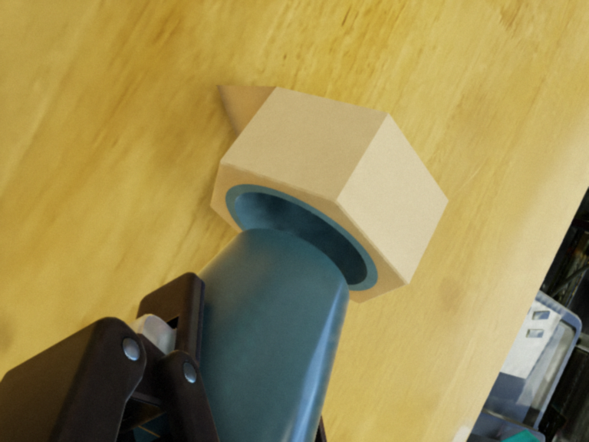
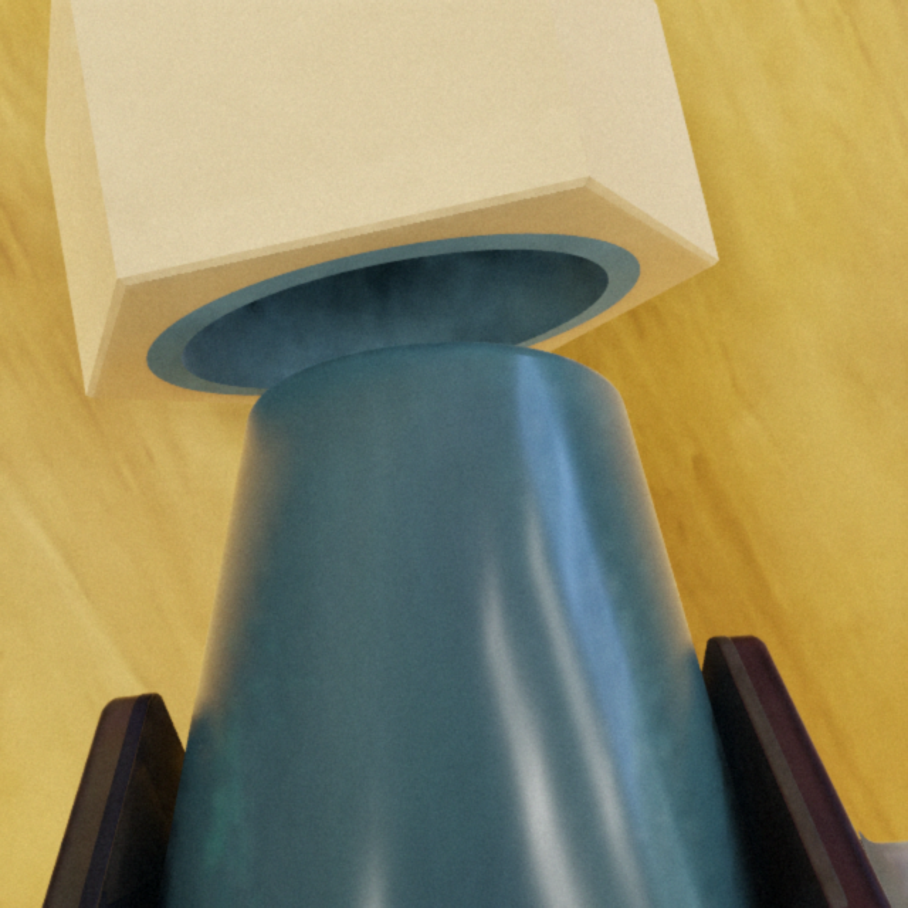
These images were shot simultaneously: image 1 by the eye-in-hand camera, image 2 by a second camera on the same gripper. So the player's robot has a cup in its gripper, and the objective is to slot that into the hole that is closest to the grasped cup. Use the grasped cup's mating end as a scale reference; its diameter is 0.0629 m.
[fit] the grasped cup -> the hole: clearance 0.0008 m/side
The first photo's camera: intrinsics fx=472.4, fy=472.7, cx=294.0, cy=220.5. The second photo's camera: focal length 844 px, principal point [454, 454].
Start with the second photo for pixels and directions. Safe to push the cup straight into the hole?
No. Tilt the cup's rear end 8 deg right and 13 deg away from the camera, pivoting on its leading end. Shift the cup 3 mm left and 2 mm away from the camera. Then push it straight in.
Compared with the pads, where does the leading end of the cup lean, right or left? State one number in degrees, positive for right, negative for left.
2
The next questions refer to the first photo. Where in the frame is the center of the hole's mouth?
[298, 241]
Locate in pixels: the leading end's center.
[288, 274]
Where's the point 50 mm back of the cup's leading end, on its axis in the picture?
[229, 378]
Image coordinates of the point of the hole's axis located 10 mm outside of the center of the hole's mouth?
[286, 260]
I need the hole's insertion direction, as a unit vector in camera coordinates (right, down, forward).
[0.49, -0.78, 0.39]
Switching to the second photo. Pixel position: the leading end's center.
[436, 418]
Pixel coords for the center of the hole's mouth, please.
[399, 332]
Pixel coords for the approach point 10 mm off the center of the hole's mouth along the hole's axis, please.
[412, 395]
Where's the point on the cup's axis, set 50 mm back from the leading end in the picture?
[454, 776]
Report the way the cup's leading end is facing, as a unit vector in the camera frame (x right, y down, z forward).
[-0.05, -0.95, 0.32]
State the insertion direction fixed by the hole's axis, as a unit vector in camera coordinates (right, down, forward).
[-0.20, -0.97, 0.10]
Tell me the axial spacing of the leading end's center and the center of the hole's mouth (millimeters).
15 mm
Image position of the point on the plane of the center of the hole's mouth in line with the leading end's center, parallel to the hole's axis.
[417, 325]
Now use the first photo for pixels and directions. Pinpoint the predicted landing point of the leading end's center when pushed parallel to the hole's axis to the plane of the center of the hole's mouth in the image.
[305, 246]
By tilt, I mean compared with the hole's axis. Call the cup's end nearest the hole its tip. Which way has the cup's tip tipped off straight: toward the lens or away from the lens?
Away from the lens, by 15°.
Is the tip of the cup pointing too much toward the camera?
No
